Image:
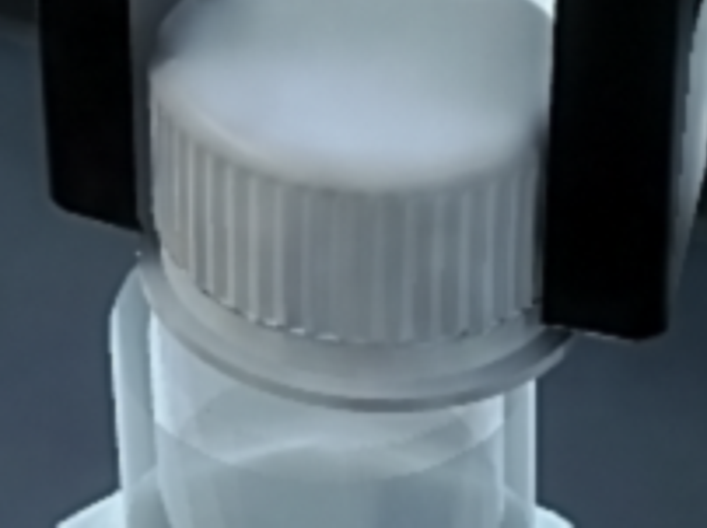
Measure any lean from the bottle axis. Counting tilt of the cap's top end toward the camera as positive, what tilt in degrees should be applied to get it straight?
4°
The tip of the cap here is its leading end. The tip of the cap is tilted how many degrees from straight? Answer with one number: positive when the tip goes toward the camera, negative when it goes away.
+4°
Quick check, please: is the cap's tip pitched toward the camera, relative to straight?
Yes
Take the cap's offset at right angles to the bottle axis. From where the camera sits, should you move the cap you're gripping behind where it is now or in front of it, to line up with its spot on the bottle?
Behind
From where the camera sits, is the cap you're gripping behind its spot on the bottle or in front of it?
In front
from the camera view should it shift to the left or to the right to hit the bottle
to the left
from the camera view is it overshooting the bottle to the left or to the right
to the right
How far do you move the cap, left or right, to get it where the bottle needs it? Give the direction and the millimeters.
2.3 mm left
